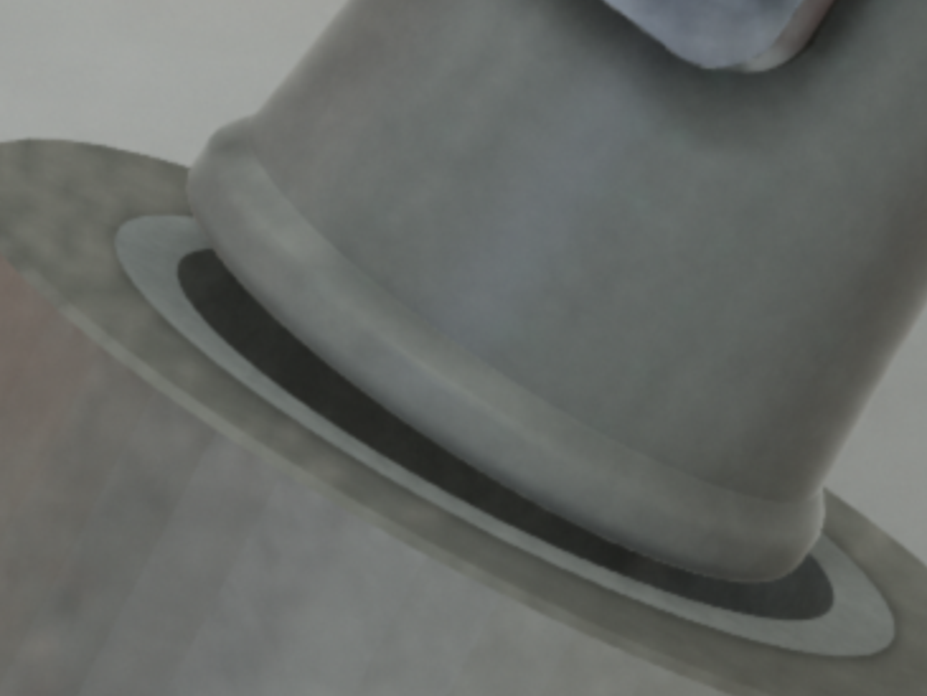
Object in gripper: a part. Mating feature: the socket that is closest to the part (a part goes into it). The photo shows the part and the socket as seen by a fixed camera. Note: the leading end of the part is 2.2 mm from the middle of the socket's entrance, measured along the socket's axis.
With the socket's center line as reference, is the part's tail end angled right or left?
right
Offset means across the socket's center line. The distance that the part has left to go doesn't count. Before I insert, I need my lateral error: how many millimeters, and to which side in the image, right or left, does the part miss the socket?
3 mm, left
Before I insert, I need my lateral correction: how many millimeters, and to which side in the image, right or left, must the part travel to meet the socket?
3 mm, right
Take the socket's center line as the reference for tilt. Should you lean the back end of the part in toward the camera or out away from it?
away
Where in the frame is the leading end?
(484,380)
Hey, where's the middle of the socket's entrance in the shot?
(507,432)
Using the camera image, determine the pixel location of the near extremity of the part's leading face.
(440,459)
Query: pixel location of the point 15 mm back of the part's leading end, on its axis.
(615,185)
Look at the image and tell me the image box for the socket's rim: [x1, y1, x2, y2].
[177, 248, 832, 619]
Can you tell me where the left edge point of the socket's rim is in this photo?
(178,257)
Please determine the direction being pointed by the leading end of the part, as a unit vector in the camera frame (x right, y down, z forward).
[-0.55, 0.81, 0.22]
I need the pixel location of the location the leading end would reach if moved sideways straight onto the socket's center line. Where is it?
(523,401)
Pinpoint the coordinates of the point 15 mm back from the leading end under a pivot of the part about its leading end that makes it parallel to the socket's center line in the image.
(595,171)
